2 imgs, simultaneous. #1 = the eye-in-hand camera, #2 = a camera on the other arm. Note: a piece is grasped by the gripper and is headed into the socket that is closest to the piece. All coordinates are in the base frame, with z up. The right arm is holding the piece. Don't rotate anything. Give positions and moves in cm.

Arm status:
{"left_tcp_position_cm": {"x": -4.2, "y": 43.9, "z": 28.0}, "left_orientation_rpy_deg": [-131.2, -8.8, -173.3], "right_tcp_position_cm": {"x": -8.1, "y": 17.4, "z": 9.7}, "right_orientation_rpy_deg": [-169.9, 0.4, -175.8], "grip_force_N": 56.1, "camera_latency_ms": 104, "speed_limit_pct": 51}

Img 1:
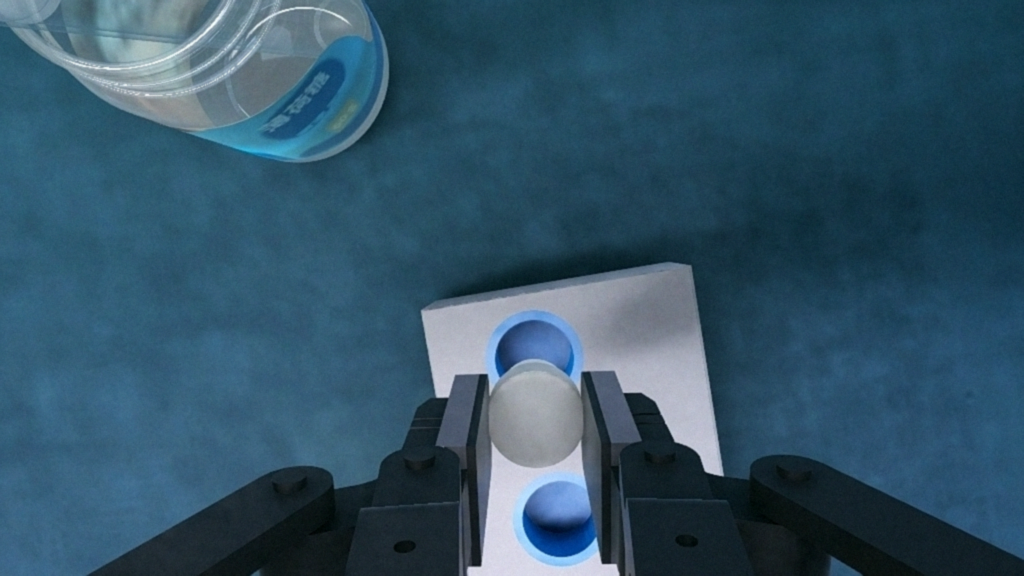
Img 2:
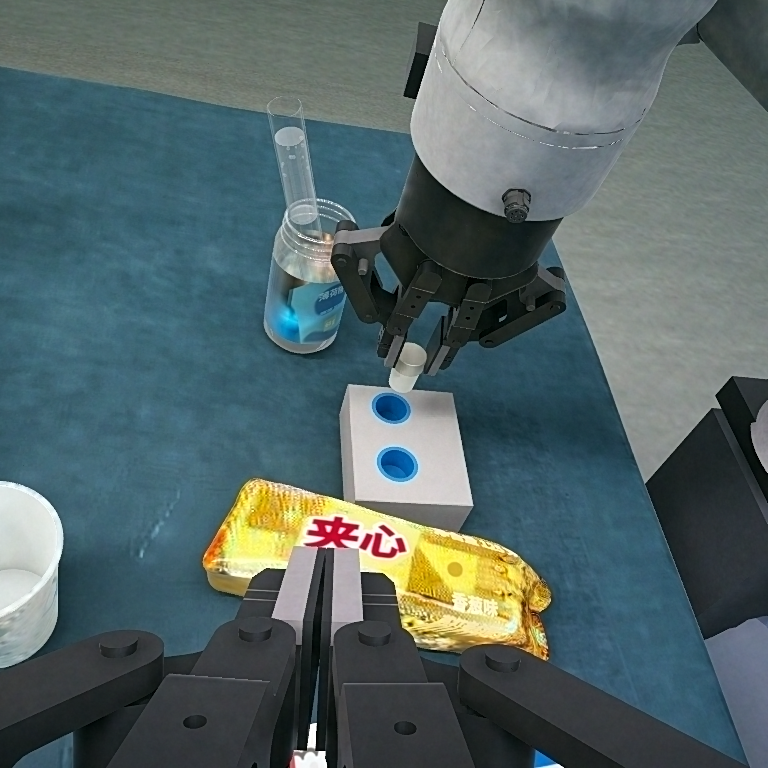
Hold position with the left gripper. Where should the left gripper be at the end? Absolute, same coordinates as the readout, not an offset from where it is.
{"x": -4.2, "y": 43.9, "z": 28.0}
